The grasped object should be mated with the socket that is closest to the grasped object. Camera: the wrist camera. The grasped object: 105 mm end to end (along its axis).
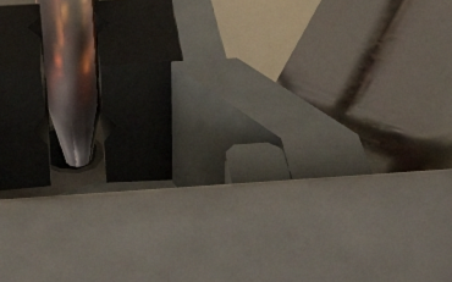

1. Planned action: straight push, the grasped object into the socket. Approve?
Not yet. Tilt the grasped object's rear end 9 deg right and 3 deg toward the camera, pivoting on its leading end. Move the grasped object 1.9 mm left and 9.5 mm away from the camera. Then push it straight in.
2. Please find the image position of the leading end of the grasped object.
x=78, y=159
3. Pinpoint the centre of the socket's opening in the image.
x=65, y=148
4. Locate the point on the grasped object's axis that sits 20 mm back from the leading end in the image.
x=68, y=27
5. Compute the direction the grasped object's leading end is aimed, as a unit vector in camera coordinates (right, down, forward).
[0.05, 0.88, 0.47]
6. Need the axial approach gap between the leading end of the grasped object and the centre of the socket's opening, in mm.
5.4 mm
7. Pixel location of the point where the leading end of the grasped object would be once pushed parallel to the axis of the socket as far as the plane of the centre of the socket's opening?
x=75, y=191
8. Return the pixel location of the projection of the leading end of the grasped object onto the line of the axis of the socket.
x=69, y=118
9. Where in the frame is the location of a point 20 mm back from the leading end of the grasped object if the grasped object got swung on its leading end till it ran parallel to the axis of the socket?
x=92, y=33
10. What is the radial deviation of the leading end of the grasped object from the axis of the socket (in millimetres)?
9.7 mm
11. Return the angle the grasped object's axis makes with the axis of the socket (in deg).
10 deg
